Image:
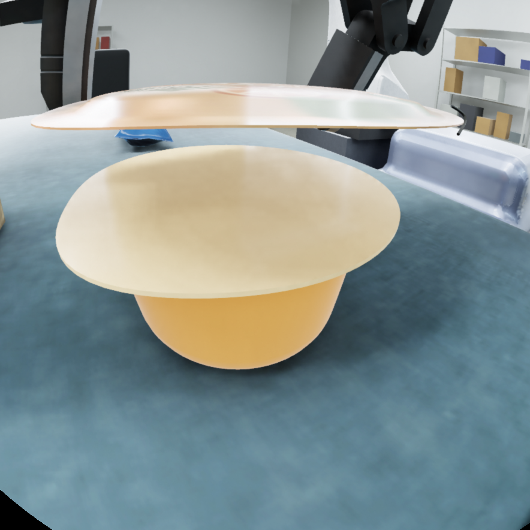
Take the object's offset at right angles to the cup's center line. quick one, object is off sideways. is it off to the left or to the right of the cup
to the right
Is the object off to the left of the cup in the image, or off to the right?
It's off to the right.
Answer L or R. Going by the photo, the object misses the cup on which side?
R
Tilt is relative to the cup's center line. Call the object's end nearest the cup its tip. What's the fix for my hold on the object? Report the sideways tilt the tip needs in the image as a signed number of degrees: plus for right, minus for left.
-2°
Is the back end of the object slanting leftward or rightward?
It slants leftward.
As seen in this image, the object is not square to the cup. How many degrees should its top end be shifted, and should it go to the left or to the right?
2 degrees, to the right
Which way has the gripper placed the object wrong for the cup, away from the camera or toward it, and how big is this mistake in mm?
Toward the camera, 7.1 mm.
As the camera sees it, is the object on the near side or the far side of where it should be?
the near side
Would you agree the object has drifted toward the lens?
Yes
